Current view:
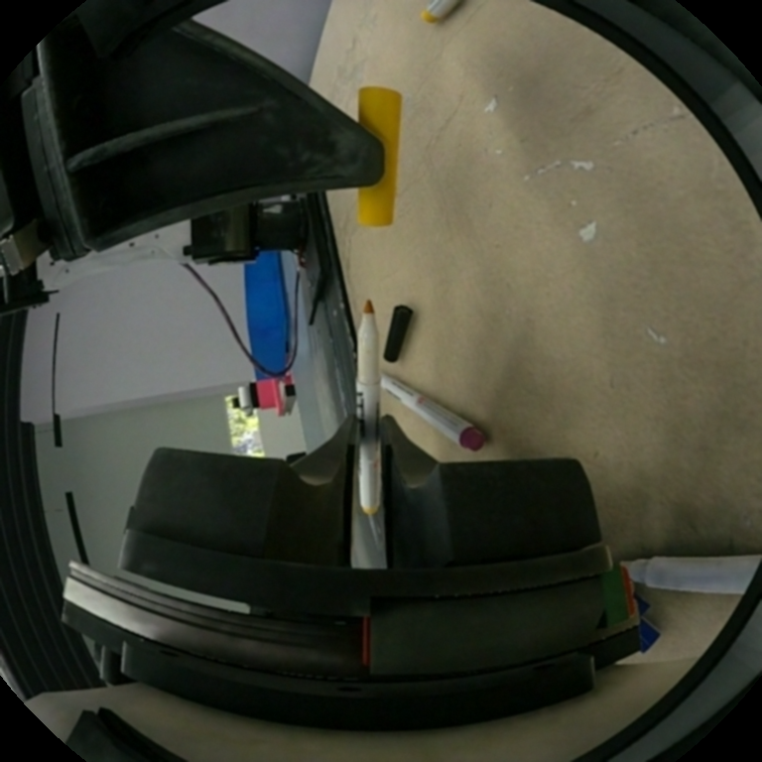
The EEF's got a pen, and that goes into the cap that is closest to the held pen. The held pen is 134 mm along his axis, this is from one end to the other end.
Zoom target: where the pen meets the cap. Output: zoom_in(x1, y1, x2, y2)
zoom_in(210, 110, 450, 350)
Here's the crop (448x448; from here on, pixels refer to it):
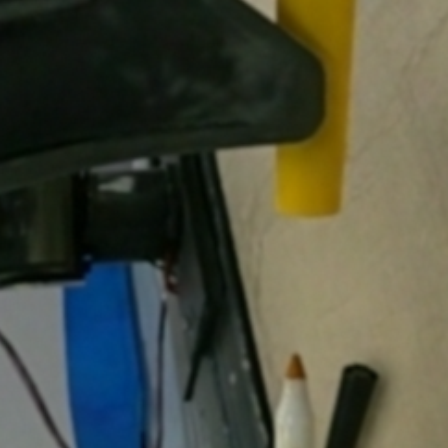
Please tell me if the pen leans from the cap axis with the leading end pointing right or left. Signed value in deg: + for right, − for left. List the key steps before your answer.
Leading end at (296, 353)
10 mm back along its center line: (295, 401)
If it were straight, that would be at (295, 398)
The difference has a component of 0.6 px right
At about 5.22 px/mm, that's 0.6 / 5.22 = 0.1 mm
Its rear end leans asin(0.1 / 10) = 1° that way, so its leading end points left
So: -1
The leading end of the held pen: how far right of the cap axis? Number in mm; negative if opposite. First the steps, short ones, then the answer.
Leading end at (296, 353), cap at (308, 208)
Gap along the axis ≈ 27.1 mm
Pushed straight in, it lands at (298, 211)
Its miss has a component of 10.6 px left
Scale that way ≈ 6.16 px/mm
Offset = 10.6 / 6.16 = 1.7 mm
So: -1.7
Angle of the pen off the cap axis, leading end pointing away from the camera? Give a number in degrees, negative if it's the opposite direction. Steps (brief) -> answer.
Leading end at (296, 353)
10 mm back along its center line: (295, 401)
If it were straight, that would be at (295, 398)
The difference has a component of 3.2 px toward the camera
At about 2.93 px/mm, that's 3.2 / 2.93 = 1.1 mm
Its rear end leans asin(1.1 / 10) = 6° that way, so its leading end points away from the camera
So: 6
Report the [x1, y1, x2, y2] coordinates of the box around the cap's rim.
[280, 200, 337, 216]
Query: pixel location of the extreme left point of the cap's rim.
(280, 208)
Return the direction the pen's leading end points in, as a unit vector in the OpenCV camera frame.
[0.02, -0.79, -0.61]
